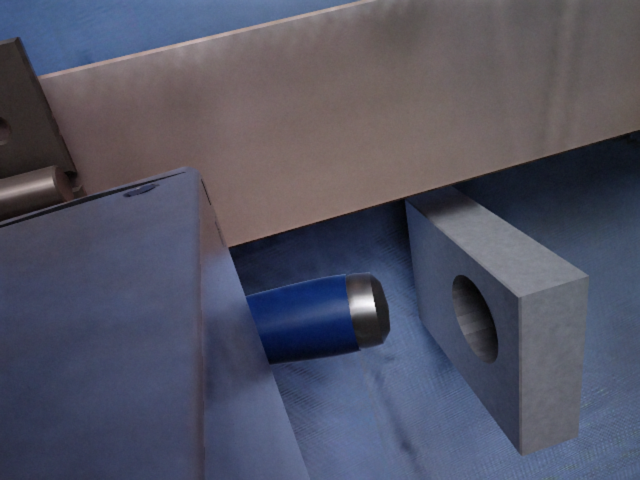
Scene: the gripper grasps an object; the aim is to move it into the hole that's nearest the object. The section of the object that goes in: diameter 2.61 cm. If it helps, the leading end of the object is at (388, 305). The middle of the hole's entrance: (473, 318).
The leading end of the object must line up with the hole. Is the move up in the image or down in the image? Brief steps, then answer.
Leading end at (388, 305), hole at (473, 318)
Gap along the axis ≈ 27.6 mm
Pushed straight in, it lands at (463, 283)
Its miss has a component of 37.0 px up in the image
Scale that way ≈ 2.97 px/mm
Offset = 37.0 / 2.97 = 12.5 mm
=> down

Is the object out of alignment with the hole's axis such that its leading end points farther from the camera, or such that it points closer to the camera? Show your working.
If it were straight, the object would be seen about 78° from end-on
It's seen about 91° from end-on
Its back end leans 91 - 78 = 13° farther from the camera, so its leading end points closer to the camera
=> closer

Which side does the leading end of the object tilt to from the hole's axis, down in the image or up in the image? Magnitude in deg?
down, 6 degrees
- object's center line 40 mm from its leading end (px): (274, 326)
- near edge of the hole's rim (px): (491, 315)
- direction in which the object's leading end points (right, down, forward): [0.97, -0.20, -0.12]
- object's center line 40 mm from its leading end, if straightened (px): (273, 339)
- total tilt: 14 degrees
